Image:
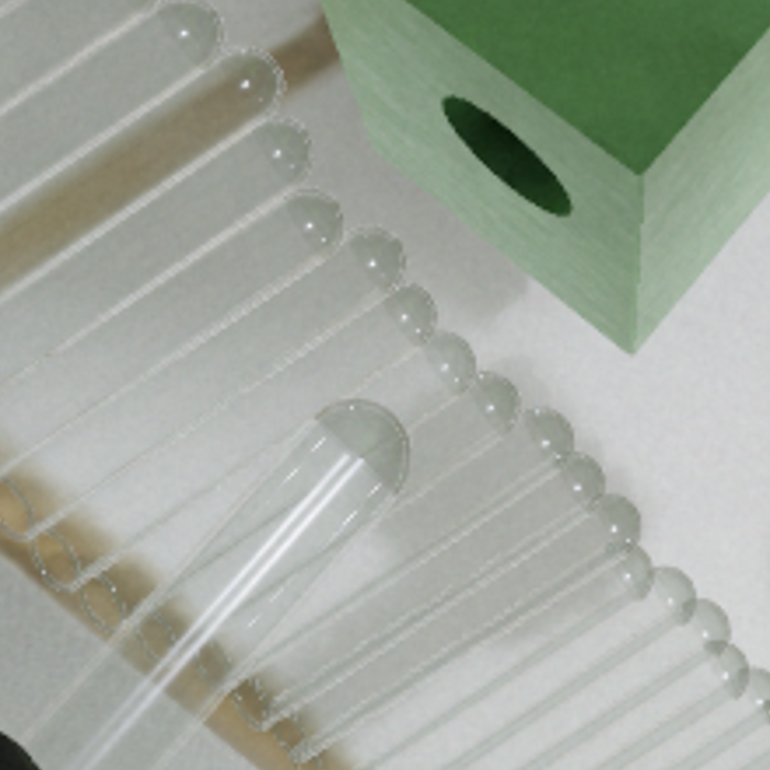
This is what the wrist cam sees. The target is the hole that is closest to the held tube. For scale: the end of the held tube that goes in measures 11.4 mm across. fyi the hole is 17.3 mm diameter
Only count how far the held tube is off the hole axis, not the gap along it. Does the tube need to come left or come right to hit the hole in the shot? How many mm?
Left, 8.5 mm
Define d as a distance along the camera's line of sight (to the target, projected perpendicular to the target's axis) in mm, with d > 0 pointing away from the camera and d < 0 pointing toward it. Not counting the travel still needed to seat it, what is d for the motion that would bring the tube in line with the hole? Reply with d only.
-5.7
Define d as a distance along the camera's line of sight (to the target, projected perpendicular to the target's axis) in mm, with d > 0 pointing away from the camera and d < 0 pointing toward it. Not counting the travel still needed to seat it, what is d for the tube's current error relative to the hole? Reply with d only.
5.7
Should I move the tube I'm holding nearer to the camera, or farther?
I should move it nearer.
